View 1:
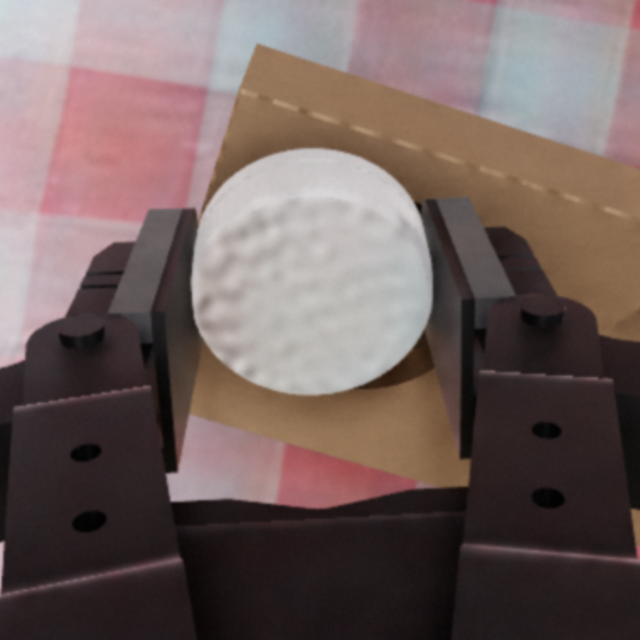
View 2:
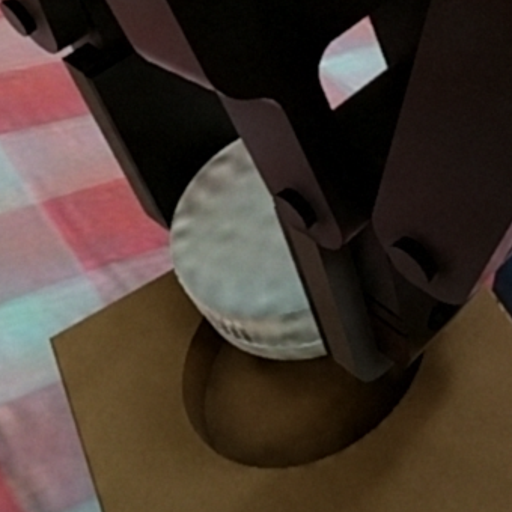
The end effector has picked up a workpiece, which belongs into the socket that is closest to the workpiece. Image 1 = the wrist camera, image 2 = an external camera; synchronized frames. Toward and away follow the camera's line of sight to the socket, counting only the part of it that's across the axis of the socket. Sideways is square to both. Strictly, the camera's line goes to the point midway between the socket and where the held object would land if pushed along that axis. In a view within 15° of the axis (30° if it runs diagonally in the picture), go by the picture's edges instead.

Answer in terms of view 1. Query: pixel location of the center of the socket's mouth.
(359, 293)
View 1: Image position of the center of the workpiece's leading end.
(311, 252)
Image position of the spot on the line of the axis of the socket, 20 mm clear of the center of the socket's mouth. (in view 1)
(354, 368)
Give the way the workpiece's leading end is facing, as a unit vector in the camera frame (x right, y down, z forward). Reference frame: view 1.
[-0.06, -0.41, 0.91]
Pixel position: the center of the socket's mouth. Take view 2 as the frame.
(305, 345)
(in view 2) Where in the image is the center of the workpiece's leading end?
(314, 254)
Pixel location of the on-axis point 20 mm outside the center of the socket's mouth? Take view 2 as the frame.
(253, 275)
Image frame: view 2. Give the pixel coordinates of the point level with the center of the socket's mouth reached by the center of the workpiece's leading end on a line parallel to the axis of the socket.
(325, 272)
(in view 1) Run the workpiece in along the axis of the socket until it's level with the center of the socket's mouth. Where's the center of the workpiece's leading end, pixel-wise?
(314, 235)
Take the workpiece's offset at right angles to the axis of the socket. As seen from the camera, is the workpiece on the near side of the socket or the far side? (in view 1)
near
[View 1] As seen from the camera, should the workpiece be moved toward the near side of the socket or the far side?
far
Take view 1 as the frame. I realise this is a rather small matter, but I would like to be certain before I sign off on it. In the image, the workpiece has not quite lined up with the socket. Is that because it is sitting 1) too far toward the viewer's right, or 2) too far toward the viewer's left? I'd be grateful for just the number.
2
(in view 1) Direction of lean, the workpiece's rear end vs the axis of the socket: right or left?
Right
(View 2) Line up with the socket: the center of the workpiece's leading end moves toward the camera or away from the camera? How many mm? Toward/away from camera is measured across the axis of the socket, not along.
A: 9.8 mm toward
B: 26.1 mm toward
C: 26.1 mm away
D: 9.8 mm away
A
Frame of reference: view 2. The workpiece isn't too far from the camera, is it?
Yes, it is.
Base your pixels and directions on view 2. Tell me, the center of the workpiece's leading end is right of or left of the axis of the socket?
Right
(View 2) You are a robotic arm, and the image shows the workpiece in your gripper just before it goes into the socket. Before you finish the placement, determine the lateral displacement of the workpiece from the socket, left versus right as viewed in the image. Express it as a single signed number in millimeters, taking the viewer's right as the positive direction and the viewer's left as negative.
+8.6 mm
